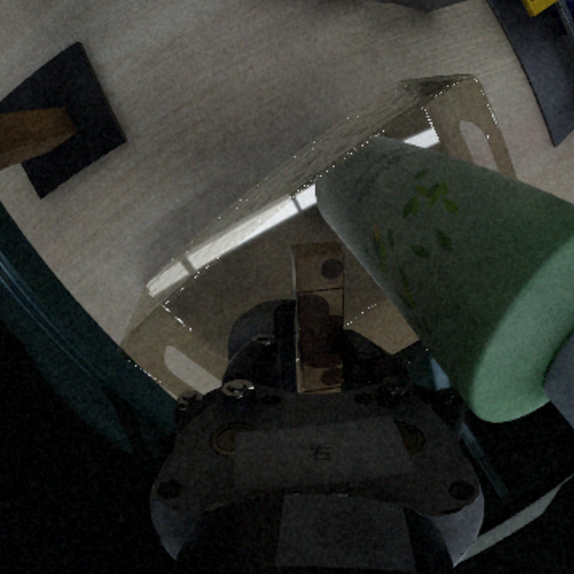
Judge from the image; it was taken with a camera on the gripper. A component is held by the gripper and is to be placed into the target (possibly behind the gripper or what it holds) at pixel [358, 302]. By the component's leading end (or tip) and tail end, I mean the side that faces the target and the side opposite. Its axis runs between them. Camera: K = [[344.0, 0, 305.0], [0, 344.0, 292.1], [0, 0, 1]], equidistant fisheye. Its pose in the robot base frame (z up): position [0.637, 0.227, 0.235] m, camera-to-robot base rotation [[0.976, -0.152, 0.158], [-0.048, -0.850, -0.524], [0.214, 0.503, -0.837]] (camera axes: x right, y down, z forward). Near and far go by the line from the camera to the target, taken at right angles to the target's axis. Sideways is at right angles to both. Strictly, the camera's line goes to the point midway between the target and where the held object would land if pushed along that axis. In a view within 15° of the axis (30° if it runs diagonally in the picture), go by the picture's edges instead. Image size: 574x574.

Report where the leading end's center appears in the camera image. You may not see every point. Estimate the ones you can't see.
[316, 325]

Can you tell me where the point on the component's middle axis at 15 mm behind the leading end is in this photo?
[321, 343]

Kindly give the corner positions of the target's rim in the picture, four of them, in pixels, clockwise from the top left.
[117, 351], [473, 73], [535, 261], [272, 449]

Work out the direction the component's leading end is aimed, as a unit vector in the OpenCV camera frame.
[-0.15, -0.50, 0.86]

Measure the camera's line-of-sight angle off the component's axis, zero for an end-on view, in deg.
37°

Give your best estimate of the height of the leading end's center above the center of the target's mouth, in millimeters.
15.0 mm

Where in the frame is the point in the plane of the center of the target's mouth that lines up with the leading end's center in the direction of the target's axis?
[310, 310]

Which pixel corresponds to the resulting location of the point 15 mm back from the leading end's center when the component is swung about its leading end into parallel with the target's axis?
[323, 343]

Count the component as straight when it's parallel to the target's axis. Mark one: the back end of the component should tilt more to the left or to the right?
right

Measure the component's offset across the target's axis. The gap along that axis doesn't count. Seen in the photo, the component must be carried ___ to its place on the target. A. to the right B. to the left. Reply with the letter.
A

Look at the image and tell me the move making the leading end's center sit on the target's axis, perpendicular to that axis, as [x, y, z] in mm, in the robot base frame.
[29.3, 0.1, 0.0]

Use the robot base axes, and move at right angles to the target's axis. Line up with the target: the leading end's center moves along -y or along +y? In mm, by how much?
+y, 0.1 mm

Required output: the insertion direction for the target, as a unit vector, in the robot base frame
[0.00, 0.00, -1.00]

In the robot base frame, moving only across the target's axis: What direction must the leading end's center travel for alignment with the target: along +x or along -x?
+x

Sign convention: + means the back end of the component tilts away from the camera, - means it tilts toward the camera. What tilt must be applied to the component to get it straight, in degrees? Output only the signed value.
+2

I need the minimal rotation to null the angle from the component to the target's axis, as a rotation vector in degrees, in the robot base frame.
[1, 4, 0]
